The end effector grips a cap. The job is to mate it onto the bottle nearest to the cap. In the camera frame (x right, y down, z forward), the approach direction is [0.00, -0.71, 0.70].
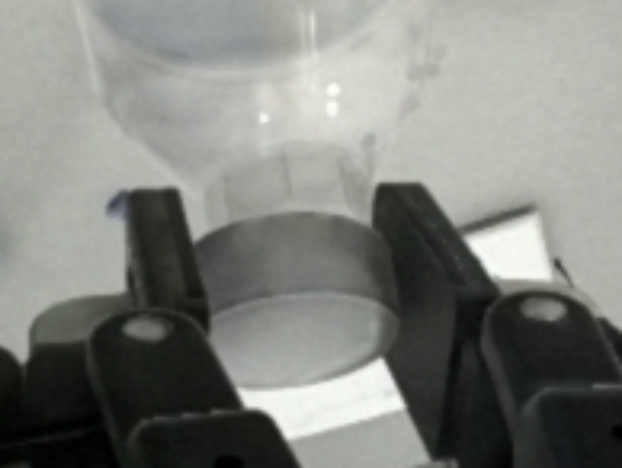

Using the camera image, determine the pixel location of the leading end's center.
[279, 266]
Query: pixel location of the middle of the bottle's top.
[296, 247]
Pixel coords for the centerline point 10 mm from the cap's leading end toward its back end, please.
[288, 333]
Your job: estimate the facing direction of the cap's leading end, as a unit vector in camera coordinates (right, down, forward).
[-0.01, -0.78, 0.62]
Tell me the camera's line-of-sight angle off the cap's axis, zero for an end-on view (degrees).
62 degrees
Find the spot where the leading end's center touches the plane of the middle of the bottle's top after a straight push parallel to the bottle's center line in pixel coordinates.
[273, 223]
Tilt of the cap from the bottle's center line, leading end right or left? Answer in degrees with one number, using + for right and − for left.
1
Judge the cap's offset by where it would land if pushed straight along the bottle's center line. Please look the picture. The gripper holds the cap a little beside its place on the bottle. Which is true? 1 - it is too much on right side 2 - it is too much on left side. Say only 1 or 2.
2
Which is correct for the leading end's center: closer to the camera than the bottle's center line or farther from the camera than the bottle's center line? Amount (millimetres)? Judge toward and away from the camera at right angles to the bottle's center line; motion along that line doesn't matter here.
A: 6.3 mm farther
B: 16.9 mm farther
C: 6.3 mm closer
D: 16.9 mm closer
C
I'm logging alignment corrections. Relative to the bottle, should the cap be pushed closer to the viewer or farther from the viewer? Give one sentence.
It should be pushed farther from the viewer.
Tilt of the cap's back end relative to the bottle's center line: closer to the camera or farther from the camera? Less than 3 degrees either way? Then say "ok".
farther
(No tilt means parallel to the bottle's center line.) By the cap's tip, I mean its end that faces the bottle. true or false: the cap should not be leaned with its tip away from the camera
false
